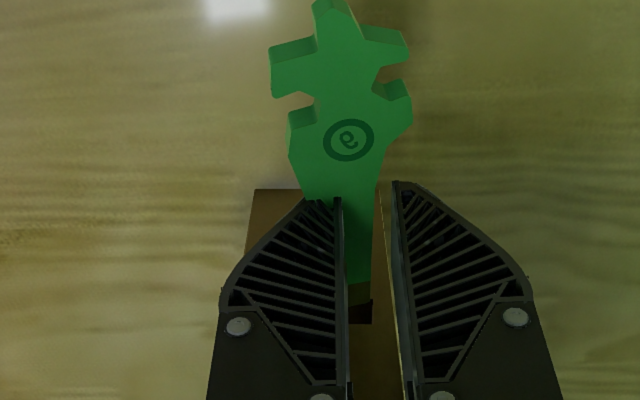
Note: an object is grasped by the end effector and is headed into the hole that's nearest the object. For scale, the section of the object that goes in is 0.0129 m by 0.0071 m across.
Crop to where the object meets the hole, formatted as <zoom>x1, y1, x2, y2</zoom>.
<zoom>200, 110, 480, 390</zoom>
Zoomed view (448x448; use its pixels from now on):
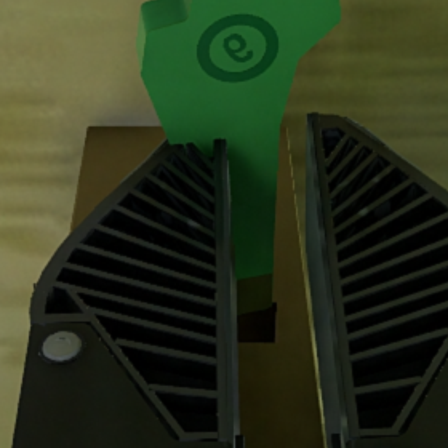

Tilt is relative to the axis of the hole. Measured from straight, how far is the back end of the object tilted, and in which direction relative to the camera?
10°, toward the camera

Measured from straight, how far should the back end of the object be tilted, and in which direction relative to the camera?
10°, away from the camera

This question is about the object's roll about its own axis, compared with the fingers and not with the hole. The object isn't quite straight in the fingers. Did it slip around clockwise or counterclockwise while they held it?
It slipped around counterclockwise, 8 degrees.

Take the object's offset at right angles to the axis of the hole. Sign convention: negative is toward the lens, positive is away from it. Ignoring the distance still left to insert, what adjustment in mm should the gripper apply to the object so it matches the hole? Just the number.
0.7

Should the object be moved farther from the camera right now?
Yes

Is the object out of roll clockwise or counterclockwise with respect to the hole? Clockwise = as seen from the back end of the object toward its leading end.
Counterclockwise

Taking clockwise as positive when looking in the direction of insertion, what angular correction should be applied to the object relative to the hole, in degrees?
8°

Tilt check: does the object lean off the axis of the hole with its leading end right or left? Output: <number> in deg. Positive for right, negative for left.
1

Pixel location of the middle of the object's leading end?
(227, 303)

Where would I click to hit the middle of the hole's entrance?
(228, 321)

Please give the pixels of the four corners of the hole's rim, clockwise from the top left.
(179, 301), (276, 302), (280, 343), (178, 342)

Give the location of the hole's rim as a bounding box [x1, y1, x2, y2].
[178, 301, 280, 343]

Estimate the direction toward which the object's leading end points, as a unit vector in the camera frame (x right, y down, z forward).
[0.03, 0.77, 0.64]

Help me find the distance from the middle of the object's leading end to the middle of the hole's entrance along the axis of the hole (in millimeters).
4.4 mm

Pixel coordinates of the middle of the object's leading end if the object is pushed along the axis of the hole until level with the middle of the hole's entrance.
(227, 324)

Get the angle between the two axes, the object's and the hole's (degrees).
10°

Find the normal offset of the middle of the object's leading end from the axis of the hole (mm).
0.7 mm
